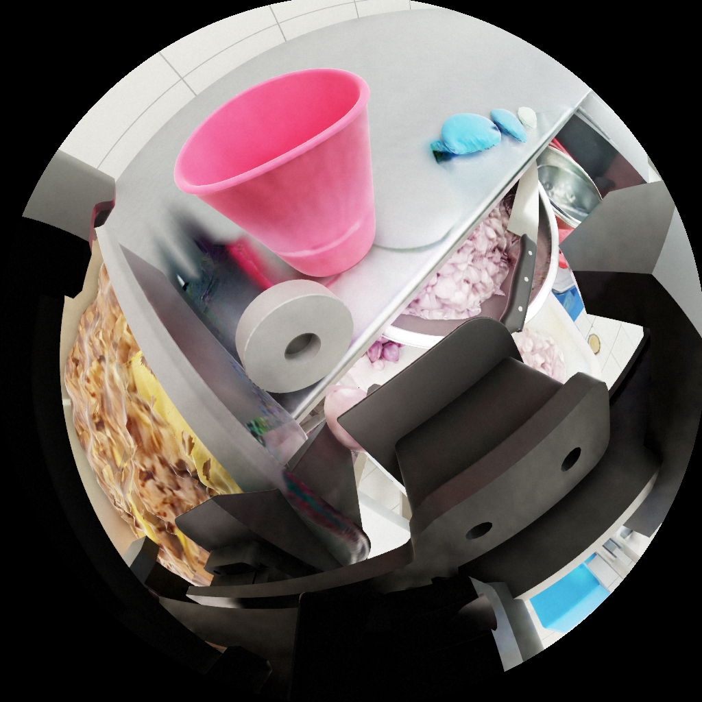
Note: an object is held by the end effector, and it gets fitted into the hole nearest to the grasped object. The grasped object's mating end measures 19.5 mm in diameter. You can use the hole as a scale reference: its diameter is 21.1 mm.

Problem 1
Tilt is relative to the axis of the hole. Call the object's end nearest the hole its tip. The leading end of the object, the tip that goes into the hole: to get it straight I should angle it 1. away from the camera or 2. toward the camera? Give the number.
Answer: 1
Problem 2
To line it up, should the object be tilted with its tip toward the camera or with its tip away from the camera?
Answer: Tilt it 8° with its tip away from the camera.
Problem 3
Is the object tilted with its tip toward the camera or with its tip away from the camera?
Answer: It's tilted 8° with its tip toward the camera.
